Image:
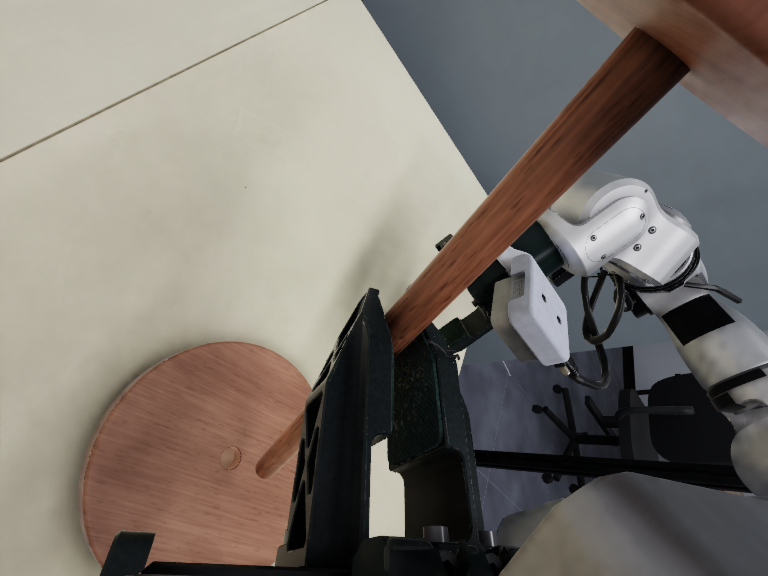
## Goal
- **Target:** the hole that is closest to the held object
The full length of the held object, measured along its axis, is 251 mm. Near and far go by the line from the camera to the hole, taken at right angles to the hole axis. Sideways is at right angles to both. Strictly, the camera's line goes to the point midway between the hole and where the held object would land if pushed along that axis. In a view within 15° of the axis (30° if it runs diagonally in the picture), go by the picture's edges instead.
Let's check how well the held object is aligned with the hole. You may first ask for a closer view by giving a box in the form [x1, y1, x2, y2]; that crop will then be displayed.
[200, 360, 340, 500]
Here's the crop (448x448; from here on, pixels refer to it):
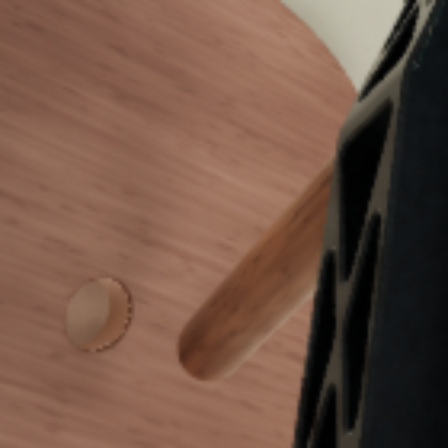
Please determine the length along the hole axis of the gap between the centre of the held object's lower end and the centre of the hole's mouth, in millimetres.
33 mm
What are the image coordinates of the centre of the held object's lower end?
(210, 346)
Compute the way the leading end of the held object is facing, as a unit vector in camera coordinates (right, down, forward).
[-0.48, 0.60, 0.64]
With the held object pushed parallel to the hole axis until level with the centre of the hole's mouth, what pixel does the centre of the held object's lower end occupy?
(127, 331)
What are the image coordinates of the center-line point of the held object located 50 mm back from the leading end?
(304, 247)
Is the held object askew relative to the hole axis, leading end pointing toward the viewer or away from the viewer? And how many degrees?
away, 17.4°
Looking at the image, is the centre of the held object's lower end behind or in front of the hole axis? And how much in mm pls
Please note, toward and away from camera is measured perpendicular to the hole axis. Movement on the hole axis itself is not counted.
behind, 7 mm
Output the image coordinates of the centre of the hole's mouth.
(99, 314)
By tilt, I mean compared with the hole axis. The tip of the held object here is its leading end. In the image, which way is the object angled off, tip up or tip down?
Tip down
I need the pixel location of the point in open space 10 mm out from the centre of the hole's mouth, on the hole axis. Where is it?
(122, 318)
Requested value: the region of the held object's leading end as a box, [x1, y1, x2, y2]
[176, 310, 243, 382]
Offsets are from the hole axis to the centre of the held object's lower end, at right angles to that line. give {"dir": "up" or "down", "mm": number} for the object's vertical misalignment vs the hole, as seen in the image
{"dir": "down", "mm": 2}
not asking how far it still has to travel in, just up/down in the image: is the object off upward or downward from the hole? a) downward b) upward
a
